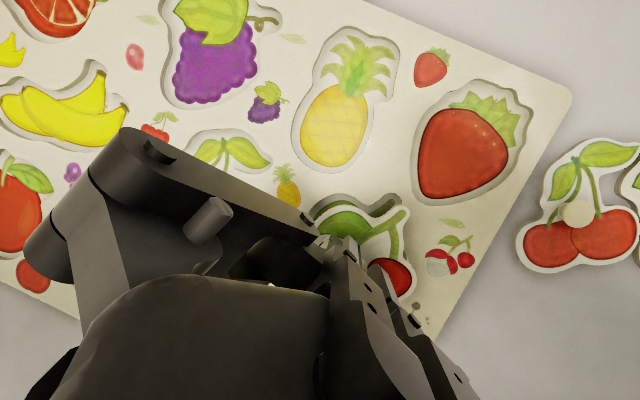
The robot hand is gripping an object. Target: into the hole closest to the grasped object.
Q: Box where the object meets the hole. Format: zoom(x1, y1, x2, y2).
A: zoom(190, 100, 470, 380)
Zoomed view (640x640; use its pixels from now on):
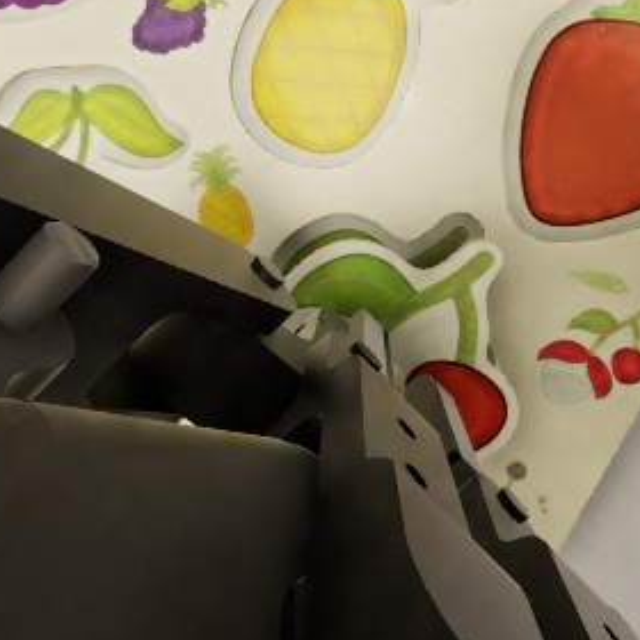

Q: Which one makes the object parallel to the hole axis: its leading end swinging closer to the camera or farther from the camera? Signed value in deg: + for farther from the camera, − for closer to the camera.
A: 0

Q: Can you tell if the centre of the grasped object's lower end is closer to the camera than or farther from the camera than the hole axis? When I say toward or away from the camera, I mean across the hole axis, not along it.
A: farther

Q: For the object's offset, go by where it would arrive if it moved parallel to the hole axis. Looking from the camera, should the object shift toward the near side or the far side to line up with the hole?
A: Near side

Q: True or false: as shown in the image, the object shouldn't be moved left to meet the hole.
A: False

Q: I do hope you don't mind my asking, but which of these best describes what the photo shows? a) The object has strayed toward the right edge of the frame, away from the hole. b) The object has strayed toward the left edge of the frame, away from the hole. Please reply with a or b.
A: a
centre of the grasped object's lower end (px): x=357, y=372
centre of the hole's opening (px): x=346, y=344
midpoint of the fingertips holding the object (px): x=368, y=397
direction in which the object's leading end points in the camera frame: [0.12, -0.14, 0.98]
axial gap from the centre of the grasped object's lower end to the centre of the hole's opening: 0.0085 m
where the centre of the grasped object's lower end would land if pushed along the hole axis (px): x=358, y=359
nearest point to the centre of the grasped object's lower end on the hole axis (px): x=344, y=356
